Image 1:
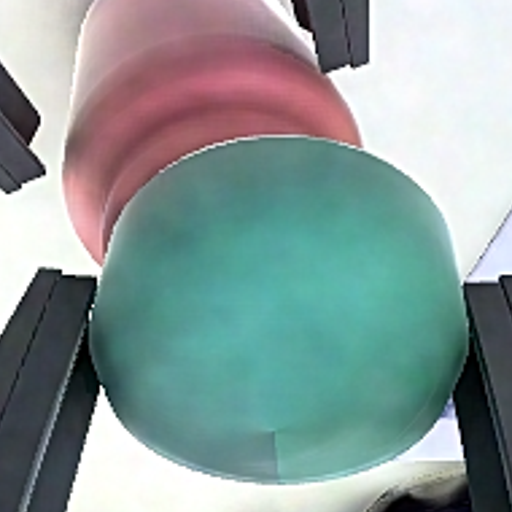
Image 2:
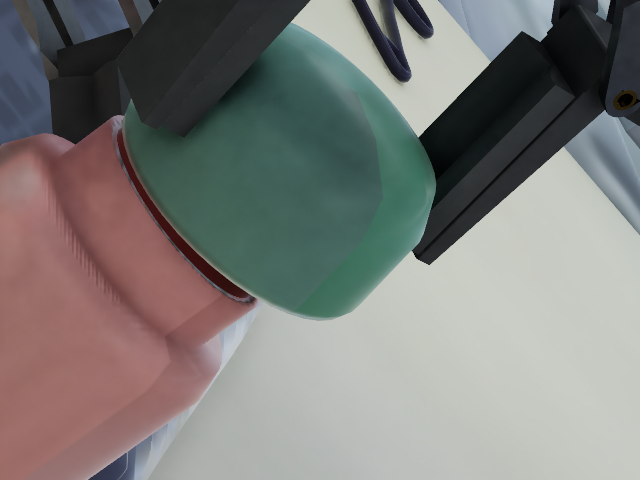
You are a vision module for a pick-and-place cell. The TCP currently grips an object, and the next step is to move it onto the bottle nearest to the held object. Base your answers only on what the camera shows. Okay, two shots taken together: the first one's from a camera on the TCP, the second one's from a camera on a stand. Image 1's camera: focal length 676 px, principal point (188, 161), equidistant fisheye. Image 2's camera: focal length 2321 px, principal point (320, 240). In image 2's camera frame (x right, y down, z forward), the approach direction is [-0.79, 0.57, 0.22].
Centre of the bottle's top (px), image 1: (231, 248)
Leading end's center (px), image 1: (280, 272)
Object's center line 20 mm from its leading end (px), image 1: (278, 342)
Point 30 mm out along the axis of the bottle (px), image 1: (254, 346)
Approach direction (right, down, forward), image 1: [-0.10, -0.52, 0.85]
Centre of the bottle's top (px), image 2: (186, 211)
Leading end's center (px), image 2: (240, 207)
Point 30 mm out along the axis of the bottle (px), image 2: (286, 137)
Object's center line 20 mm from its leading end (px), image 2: (296, 151)
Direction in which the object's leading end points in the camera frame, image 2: [-0.66, 0.64, 0.39]
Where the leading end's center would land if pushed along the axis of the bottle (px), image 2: (208, 230)
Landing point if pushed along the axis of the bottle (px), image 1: (271, 244)
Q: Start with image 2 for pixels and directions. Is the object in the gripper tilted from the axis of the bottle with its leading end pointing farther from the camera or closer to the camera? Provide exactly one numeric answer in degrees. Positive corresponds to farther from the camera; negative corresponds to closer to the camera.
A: 10
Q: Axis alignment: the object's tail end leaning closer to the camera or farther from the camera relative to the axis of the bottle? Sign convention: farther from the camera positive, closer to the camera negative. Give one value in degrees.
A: -10
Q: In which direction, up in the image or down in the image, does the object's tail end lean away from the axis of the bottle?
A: Up
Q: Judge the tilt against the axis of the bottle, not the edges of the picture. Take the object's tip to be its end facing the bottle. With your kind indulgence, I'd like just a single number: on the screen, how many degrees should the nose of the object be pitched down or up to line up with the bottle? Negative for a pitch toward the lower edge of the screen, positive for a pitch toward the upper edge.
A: +8°
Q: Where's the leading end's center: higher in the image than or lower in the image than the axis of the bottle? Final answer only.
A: Lower
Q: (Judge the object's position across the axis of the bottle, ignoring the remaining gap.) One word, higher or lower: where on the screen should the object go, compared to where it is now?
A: higher
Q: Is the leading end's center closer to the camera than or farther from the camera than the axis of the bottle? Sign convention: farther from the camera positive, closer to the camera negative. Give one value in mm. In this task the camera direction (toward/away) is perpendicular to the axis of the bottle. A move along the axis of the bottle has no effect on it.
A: 6
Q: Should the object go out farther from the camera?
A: No
